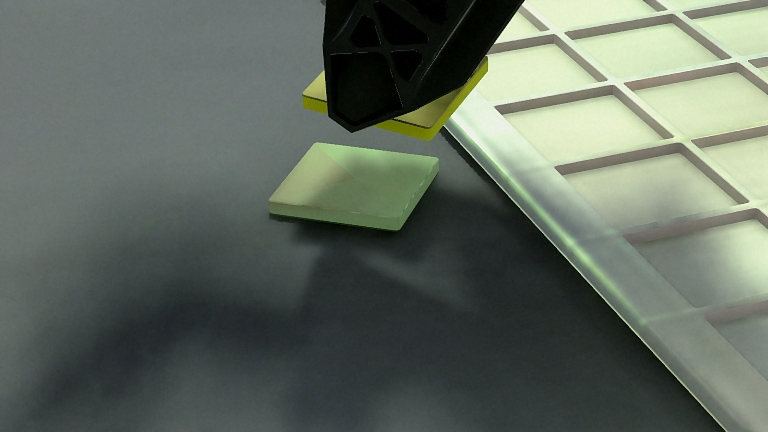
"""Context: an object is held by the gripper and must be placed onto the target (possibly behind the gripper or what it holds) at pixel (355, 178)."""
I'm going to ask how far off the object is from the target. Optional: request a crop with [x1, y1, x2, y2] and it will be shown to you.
[250, 0, 650, 400]
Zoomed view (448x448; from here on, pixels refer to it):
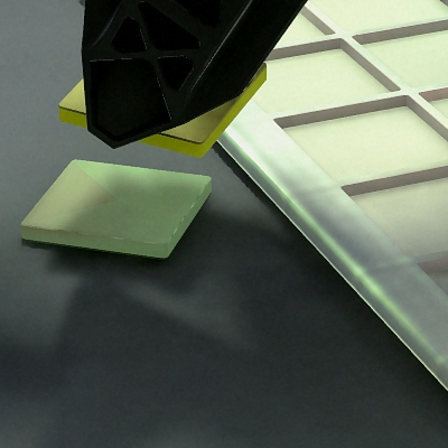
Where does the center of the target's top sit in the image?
[117, 199]
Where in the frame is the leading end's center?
[164, 99]
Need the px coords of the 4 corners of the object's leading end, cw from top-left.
[129, 44], [268, 78], [201, 159], [57, 121]
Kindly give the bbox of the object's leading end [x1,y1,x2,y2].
[57, 44, 268, 159]
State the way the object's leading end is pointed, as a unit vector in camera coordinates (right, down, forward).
[0.02, 0.80, 0.60]
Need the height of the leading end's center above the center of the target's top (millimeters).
21 mm
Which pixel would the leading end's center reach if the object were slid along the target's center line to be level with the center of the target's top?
[166, 208]
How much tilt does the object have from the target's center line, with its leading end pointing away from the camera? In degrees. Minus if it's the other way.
9
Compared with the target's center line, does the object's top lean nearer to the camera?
Yes
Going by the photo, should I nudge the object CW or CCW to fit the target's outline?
Nudge it 8° CCW.
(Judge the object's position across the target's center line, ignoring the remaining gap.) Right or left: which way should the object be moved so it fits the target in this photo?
left
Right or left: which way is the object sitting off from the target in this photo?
right
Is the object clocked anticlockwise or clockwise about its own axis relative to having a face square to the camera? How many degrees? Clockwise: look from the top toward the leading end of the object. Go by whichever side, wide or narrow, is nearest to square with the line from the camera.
Clockwise, 27°
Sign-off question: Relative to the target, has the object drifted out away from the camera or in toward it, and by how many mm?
In toward the camera, 4 mm
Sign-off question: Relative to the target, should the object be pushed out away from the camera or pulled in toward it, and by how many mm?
Out away from the camera, 4 mm
